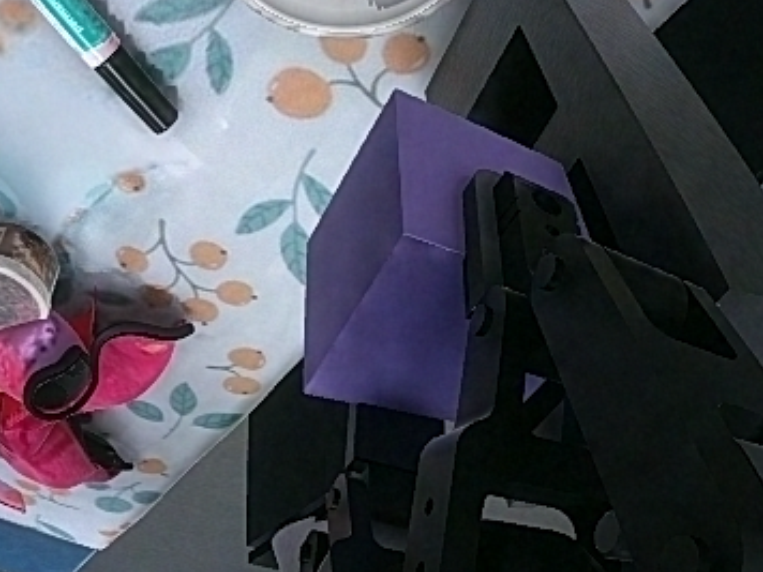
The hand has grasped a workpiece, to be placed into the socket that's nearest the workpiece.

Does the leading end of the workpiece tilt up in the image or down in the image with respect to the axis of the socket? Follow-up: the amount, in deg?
4° down
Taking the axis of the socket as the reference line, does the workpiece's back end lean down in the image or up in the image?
up
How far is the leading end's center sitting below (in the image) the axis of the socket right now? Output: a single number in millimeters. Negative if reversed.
-0.2
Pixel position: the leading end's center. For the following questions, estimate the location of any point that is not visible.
[533, 295]
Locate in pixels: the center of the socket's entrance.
[551, 299]
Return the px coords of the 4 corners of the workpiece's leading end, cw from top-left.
[567, 162], [618, 308], [497, 430], [473, 285]
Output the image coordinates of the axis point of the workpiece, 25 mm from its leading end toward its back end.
[445, 268]
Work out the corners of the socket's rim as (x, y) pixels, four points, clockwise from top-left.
[580, 155], [645, 309], [520, 444], [485, 292]
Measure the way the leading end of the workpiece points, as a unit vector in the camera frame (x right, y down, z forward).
[0.86, 0.28, 0.41]
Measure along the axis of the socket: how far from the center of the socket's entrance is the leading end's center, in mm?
5.1 mm
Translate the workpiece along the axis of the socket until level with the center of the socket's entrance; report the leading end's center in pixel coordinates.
[551, 298]
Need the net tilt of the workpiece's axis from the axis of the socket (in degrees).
4
